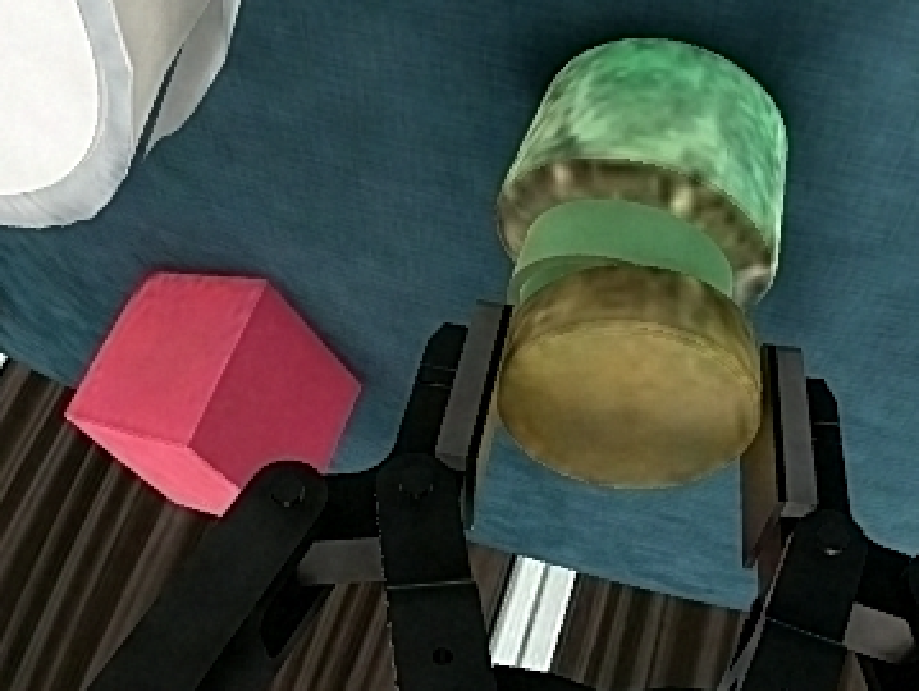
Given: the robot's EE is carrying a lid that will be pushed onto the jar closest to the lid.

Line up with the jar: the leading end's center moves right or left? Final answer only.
Left
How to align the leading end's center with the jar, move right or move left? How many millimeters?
5 mm left
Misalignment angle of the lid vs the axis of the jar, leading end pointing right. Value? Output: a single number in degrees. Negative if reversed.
-6.6
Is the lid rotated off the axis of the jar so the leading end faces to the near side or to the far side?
Far side
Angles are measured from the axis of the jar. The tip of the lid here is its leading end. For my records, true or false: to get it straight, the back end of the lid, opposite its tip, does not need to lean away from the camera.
False
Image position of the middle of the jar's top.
(612, 322)
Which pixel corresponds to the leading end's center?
(632, 355)
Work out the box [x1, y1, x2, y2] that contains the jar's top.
[506, 255, 722, 378]
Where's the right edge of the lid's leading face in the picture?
(755, 375)
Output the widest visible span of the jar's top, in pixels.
222
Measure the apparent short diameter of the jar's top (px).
114
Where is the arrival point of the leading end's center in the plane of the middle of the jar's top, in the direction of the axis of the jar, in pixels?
(640, 328)
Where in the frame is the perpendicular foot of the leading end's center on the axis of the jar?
(605, 349)
